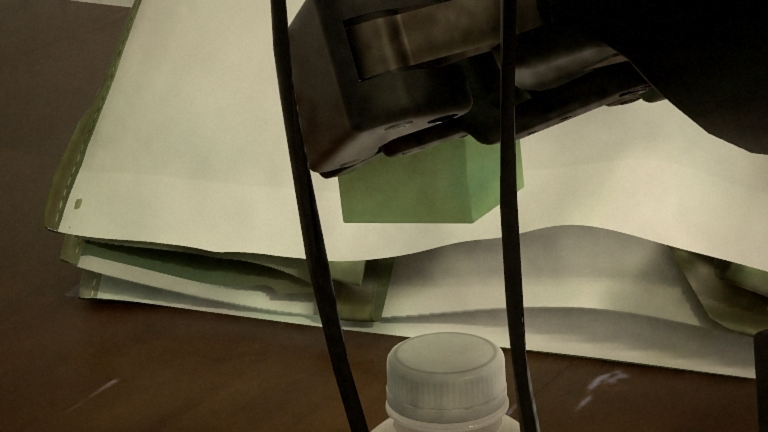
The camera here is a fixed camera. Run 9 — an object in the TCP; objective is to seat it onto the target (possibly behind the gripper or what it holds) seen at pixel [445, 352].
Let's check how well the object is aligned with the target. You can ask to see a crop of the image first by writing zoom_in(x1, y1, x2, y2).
zoom_in(270, 112, 590, 432)
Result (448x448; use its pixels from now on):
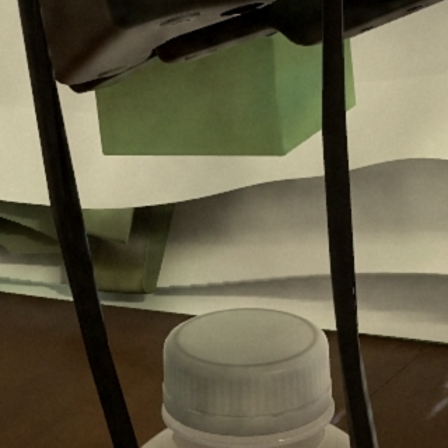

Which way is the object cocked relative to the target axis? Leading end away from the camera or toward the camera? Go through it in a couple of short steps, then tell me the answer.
Leading end at (231, 130)
10 mm back along its center line: (224, 70)
If it were straight, that would be at (229, 72)
The difference has a component of 2.0 px away from the camera
At about 1.96 px/mm, that's 2.0 / 1.96 = 1.0 mm
Its upper end leans asin(1.0 / 10) = 6° that way, so its leading end points toward the camera
Final answer: toward

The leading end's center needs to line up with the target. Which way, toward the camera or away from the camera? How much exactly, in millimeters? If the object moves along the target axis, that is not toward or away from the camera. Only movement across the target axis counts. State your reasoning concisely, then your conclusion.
Leading end at (231, 130), target at (245, 336)
Gap along the axis ≈ 37.4 mm
Pushed straight on, it lands at (237, 340)
Its miss has a component of 4.0 px toward the camera
Scale that way ≈ 2.43 px/mm
Offset = 4.0 / 2.43 = 1.6 mm
Final answer: 1.6 mm away

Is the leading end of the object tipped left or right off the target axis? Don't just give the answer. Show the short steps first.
Leading end at (231, 130)
10 mm back along its center line: (224, 70)
If it were straight, that would be at (229, 72)
The difference has a component of 4.6 px left
At about 6.19 px/mm, that's 4.6 / 6.19 = 0.7 mm
Its upper end leans asin(0.7 / 10) = 4° that way, so its leading end points right
Final answer: right

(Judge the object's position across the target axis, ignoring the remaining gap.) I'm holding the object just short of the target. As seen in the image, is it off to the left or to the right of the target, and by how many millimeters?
To the left, 1.3 mm

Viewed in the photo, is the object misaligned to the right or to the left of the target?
Left

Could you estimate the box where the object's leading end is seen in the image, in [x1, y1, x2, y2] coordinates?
[101, 105, 357, 157]

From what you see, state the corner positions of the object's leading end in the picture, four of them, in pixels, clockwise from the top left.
(101, 156), (182, 106), (357, 105), (284, 157)

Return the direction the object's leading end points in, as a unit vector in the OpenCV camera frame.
[0.11, 0.96, 0.24]

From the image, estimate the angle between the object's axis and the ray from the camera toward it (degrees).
76

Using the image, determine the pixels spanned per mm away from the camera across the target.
2.4
